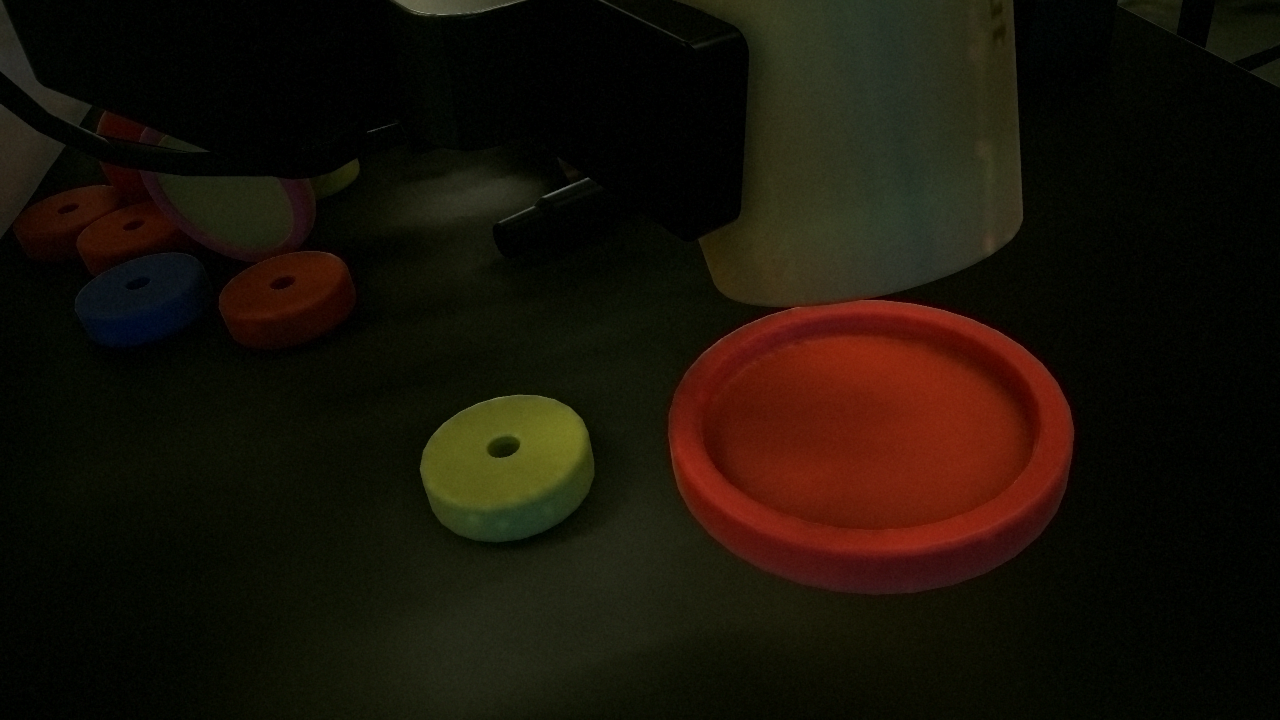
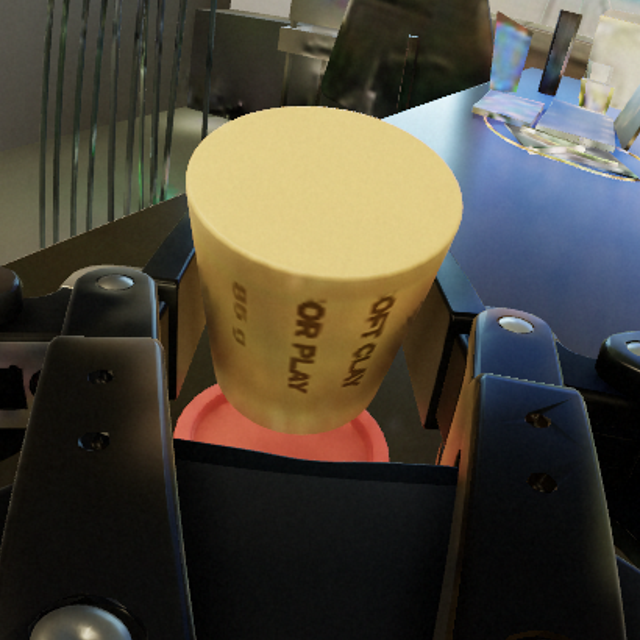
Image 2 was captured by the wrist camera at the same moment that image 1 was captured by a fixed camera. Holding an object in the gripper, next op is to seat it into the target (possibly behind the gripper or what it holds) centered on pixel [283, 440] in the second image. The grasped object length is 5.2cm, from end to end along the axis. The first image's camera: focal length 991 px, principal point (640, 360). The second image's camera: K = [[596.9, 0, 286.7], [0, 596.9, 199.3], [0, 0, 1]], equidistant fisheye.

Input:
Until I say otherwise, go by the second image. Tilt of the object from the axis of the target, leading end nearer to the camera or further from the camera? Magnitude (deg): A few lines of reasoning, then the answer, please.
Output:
If it were straight, the object would be seen about 53° from end-on
It's seen about 36° from end-on
Its top leans 53 - 36 = 17° nearer to the camera, so its leading end points further from the camera
So: 17 deg further

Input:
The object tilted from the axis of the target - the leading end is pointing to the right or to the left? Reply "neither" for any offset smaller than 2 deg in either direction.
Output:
neither

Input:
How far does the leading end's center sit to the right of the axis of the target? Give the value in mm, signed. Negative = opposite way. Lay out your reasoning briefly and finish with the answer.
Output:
Leading end at (297, 363), target at (283, 440)
Gap along the axis ≈ 25.4 mm
Pushed straight in, it lands at (283, 441)
Its miss has a component of 0.4 px to the right
Scale that way ≈ 4.03 px/mm
Offset = 0.4 / 4.03 = 0.1 mm
So: 0.1
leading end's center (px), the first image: (862, 246)
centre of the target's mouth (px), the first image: (862, 406)
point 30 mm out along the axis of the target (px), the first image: (864, 213)
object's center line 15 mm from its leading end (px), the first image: (837, 127)
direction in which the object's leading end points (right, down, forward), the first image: [0.27, 0.89, 0.36]
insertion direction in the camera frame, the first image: [0.12, 0.80, 0.59]
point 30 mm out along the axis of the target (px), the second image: (300, 346)
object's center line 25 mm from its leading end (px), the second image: (309, 288)
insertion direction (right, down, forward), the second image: [-0.13, 0.92, 0.37]
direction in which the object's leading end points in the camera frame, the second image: [-0.08, 0.78, 0.63]
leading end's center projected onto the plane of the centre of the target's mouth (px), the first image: (860, 405)

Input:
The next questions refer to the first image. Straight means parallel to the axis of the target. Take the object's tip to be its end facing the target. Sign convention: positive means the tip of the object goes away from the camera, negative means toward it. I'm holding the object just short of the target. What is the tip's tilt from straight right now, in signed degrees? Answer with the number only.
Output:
-12

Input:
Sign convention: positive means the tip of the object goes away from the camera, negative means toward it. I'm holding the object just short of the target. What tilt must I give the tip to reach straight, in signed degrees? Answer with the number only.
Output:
12
